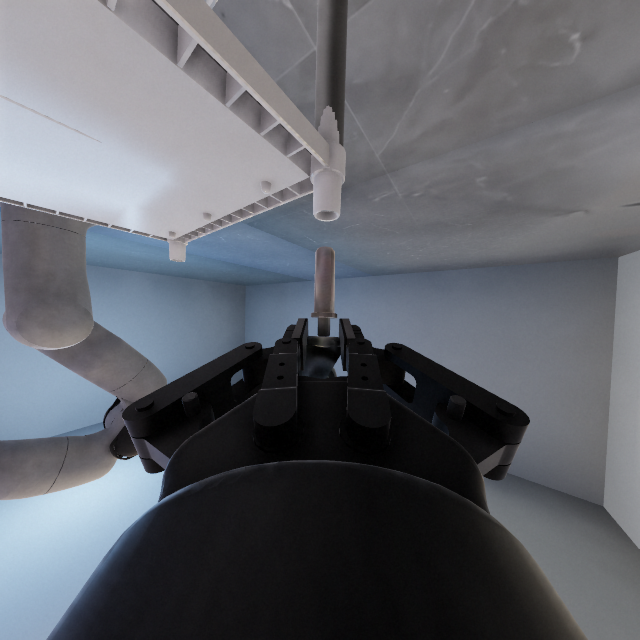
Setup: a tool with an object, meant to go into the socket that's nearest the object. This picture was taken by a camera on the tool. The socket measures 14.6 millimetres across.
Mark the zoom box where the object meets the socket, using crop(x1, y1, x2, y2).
crop(240, 150, 410, 320)
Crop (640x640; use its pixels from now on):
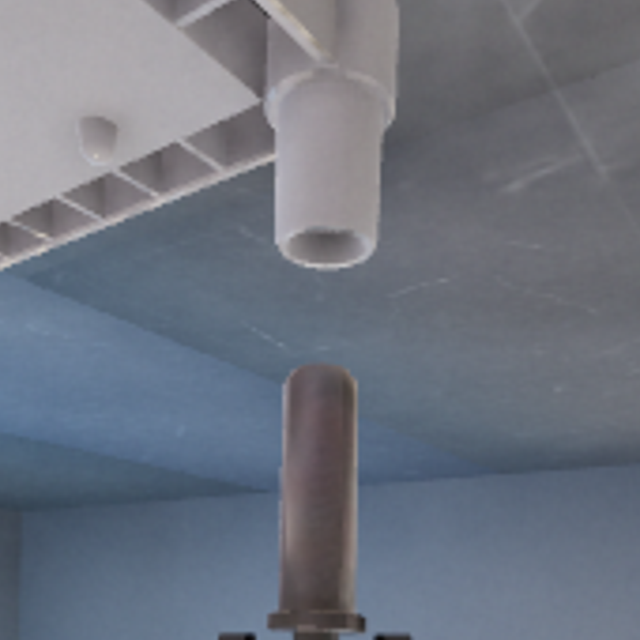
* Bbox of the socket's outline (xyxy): [287, 230, 364, 264]
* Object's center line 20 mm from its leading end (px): (317, 474)
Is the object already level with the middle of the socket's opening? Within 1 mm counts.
No
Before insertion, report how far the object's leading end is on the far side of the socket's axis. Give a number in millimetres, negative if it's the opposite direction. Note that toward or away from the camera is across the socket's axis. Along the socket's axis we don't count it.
-2.9
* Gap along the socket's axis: 25.7 mm
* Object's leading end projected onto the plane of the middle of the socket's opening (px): (324, 241)
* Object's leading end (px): (321, 374)
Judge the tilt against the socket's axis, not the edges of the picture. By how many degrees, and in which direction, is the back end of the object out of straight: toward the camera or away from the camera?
5°, toward the camera
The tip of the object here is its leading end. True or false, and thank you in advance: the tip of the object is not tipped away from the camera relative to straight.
False
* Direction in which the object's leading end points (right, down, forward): [0.04, -1.00, 0.05]
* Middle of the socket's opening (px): (326, 248)
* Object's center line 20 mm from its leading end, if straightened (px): (318, 476)
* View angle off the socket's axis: 66 degrees
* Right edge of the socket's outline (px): (364, 248)
